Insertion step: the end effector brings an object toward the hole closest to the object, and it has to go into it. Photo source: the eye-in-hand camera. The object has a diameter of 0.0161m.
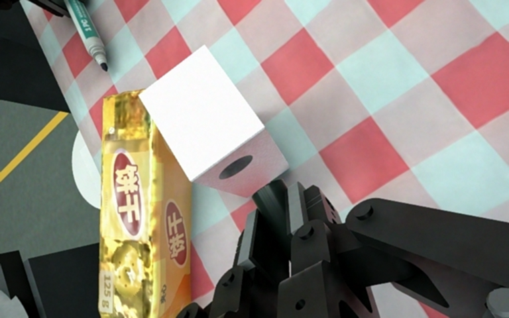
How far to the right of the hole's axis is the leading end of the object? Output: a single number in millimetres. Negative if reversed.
6
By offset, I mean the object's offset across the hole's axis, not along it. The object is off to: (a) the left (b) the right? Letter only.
b
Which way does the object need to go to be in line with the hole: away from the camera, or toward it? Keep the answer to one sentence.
It needs to go away from the camera.
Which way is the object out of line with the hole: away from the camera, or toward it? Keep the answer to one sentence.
It is out of line toward the camera.
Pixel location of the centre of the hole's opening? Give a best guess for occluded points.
(236, 167)
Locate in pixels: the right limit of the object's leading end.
(282, 178)
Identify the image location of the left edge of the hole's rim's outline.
(219, 178)
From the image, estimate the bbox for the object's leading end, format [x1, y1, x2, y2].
[251, 178, 282, 197]
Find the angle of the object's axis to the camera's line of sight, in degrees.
80 degrees
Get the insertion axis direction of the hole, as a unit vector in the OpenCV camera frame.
[-0.55, -0.79, 0.28]
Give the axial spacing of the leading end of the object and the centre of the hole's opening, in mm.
18 mm
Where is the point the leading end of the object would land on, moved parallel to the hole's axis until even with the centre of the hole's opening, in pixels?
(245, 156)
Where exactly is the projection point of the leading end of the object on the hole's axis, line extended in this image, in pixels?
(256, 198)
